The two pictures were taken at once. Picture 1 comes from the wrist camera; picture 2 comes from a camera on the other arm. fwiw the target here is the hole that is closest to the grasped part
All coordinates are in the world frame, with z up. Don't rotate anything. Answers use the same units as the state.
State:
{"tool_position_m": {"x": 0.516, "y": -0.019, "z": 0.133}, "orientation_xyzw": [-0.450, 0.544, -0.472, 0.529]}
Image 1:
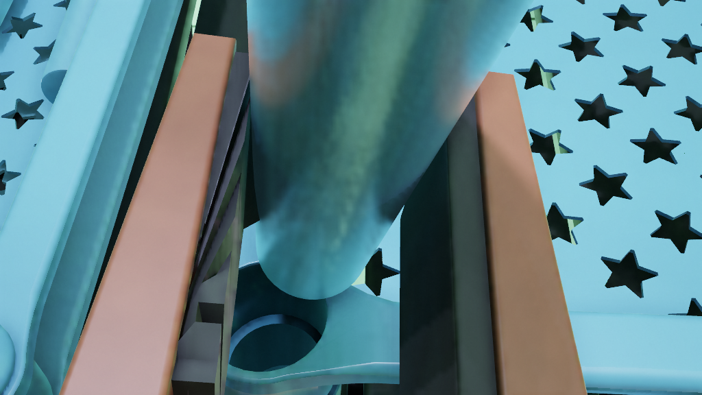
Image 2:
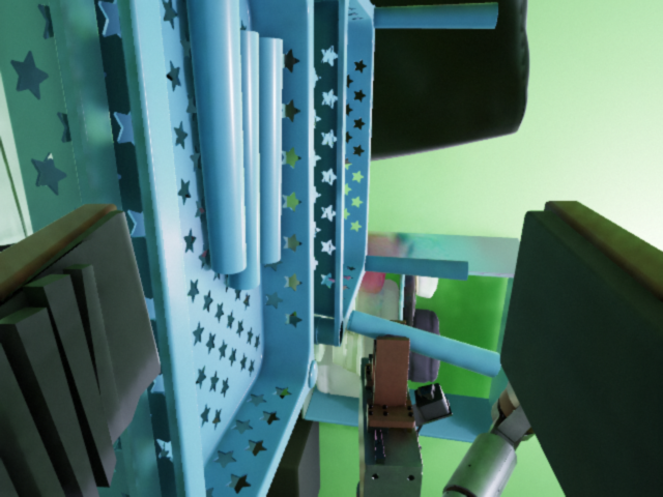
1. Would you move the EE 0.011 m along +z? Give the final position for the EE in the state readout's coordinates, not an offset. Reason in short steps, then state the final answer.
Now at {"x": 0.516, "y": -0.019, "z": 0.133}
Move by {"x": 0.000, "y": 0.000, "z": 0.011}
x: 0.516 + 0.000 = 0.516
y: -0.019 + 0.000 = -0.019
z: 0.133 + 0.011 = 0.144
Final answer: {"x": 0.516, "y": -0.019, "z": 0.144}
